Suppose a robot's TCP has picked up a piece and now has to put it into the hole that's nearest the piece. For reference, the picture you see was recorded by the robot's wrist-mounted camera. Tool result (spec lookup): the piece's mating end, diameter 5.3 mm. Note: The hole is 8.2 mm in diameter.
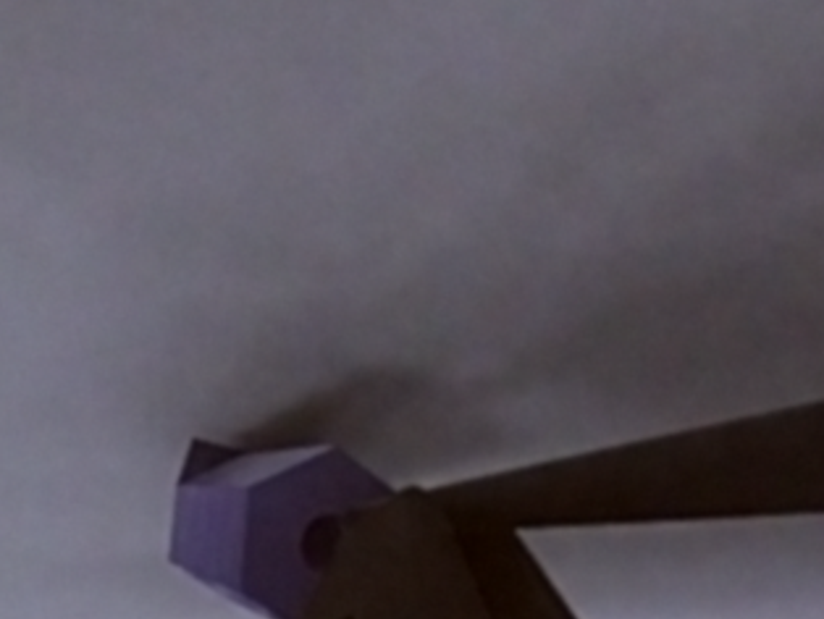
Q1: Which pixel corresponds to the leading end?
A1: (350, 522)

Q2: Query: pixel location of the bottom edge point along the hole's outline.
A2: (324, 575)

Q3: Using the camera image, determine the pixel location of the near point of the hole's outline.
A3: (300, 540)

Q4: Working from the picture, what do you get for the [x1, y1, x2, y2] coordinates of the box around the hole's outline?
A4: [300, 513, 358, 575]

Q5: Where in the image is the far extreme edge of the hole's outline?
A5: (357, 547)

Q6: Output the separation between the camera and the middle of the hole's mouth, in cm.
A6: 10.6 cm

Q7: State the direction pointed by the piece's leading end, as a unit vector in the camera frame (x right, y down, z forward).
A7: [-0.50, 0.12, 0.86]

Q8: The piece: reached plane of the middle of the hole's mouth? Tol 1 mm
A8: Yes

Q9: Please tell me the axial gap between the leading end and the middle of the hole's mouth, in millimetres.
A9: 0

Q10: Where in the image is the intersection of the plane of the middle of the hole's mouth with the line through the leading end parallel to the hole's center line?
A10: (349, 522)

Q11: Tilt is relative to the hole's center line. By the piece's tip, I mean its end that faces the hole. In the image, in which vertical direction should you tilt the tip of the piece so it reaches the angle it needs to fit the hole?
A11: Up

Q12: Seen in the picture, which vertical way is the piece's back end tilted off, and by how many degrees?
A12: Up, 5.5°

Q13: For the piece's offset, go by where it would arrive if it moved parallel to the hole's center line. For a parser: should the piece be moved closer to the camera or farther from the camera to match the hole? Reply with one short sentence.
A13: It should be moved closer to the camera.

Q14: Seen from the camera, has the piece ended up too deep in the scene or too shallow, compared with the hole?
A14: Too deep
